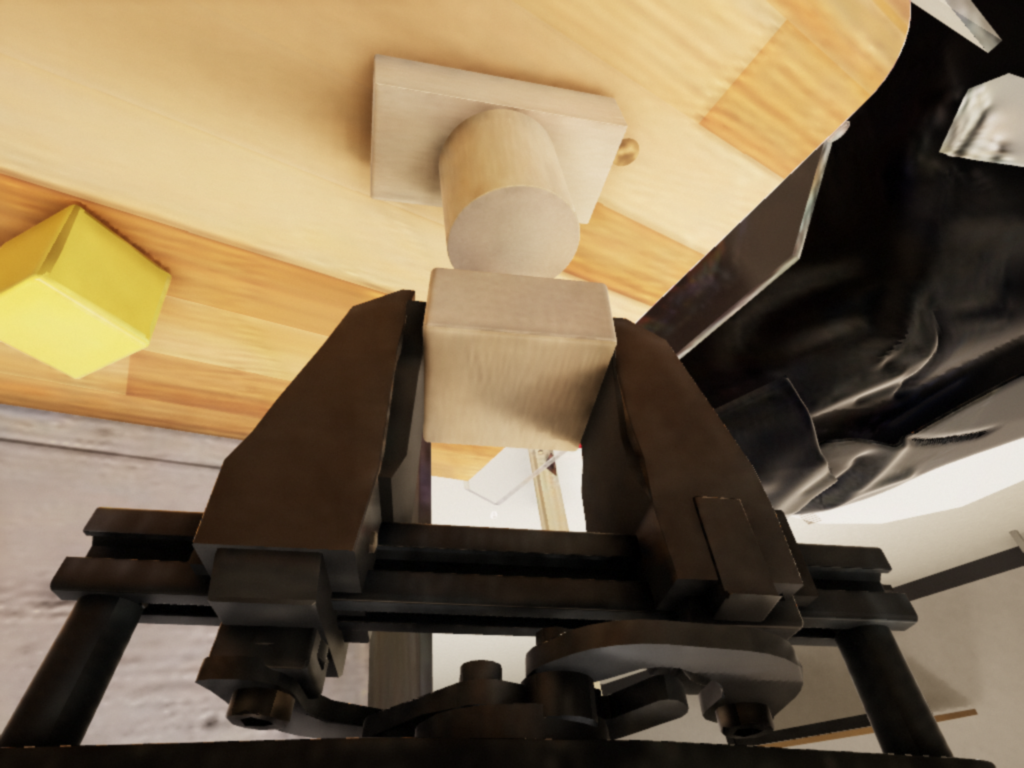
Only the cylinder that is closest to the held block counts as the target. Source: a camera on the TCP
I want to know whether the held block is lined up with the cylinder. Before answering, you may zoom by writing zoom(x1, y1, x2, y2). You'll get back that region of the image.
zoom(290, 20, 690, 420)
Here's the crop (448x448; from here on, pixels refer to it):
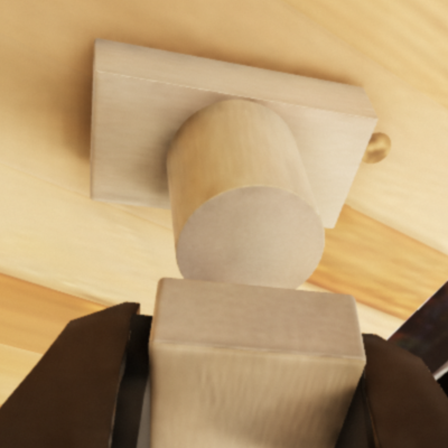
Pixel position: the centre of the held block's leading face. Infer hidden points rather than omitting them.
(246, 357)
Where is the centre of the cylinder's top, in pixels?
(251, 252)
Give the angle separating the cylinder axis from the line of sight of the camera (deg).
40°
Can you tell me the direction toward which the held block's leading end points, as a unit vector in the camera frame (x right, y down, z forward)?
[-0.01, -0.75, 0.66]
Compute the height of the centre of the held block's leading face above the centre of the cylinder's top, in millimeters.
26.8 mm
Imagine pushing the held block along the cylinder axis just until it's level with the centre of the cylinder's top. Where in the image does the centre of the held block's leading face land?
(228, 253)
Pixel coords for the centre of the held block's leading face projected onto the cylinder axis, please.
(273, 355)
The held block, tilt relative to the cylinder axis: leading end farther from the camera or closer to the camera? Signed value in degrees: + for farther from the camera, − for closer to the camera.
+6
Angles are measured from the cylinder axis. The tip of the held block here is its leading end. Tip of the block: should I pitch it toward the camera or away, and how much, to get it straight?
Toward, 6°
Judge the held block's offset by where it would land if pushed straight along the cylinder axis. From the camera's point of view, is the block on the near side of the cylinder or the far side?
The near side.
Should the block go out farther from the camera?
Yes
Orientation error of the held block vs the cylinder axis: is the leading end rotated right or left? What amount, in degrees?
right, 7°
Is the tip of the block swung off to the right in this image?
Yes.
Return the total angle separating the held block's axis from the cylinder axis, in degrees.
9°
